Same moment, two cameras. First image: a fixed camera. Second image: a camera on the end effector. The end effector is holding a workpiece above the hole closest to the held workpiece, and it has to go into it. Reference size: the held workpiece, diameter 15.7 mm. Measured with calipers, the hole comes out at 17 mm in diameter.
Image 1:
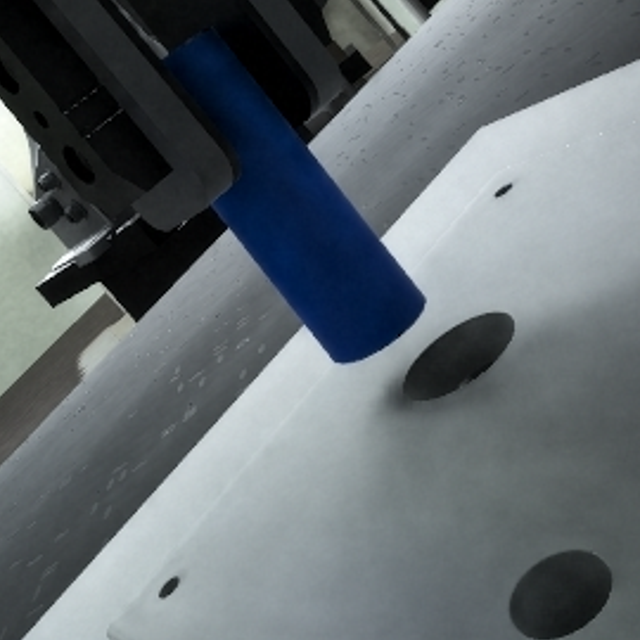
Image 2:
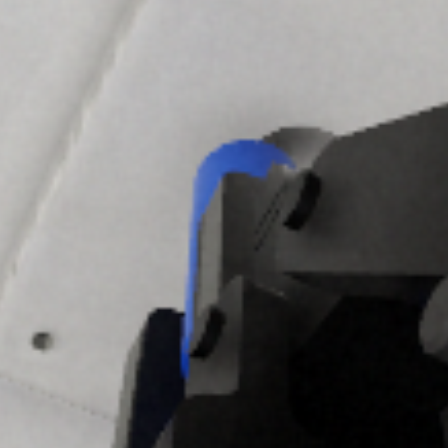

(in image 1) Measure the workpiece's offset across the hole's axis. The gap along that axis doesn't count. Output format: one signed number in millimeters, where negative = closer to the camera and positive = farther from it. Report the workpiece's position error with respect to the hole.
6
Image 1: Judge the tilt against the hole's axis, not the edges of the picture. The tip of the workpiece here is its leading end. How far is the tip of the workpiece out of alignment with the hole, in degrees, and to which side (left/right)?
2.9 degrees, left
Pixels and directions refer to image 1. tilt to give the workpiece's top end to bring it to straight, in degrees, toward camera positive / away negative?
+3.0°
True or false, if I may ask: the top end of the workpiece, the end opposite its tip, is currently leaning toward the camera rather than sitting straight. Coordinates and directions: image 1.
False
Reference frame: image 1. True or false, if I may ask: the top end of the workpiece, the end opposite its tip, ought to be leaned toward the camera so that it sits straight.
True
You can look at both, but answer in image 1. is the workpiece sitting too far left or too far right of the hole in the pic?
too far left
